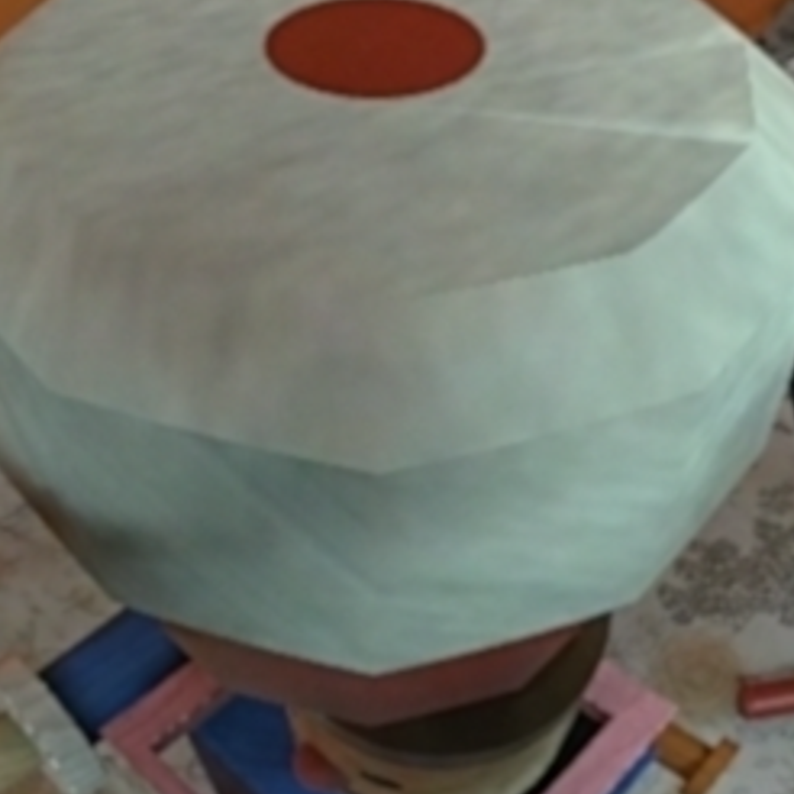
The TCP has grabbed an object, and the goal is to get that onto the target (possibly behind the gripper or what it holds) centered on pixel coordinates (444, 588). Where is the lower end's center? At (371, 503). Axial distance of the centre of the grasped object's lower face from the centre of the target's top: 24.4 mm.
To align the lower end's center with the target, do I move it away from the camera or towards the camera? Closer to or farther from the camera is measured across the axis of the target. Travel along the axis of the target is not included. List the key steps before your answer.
Lower end at (371, 503), target at (444, 588)
Gap along the axis ≈ 24.4 mm
Pushed straight on, it lands at (370, 591)
Its miss has a component of 7.6 px towards the camera
Scale that way ≈ 6.48 px/mm
Offset = 7.6 / 6.48 = 1.2 mm
Answer: Away
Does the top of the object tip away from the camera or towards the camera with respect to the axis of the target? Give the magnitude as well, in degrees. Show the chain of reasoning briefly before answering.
Lower end at (371, 503)
50 mm back along its center line: (374, 145)
If it were straight, that would be at (372, 187)
The difference has a component of 44.6 px away from the camera
At about 7.96 px/mm, that's 44.6 / 7.96 = 5.6 mm
Its top leans asin(5.6 / 50) = 6° that way, so its lower end points towards the camera
Answer: 6 degrees away
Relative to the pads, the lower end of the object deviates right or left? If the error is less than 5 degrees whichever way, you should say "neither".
neither
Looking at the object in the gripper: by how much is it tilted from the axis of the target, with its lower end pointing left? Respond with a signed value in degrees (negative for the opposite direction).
0
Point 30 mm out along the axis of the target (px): (459, 474)
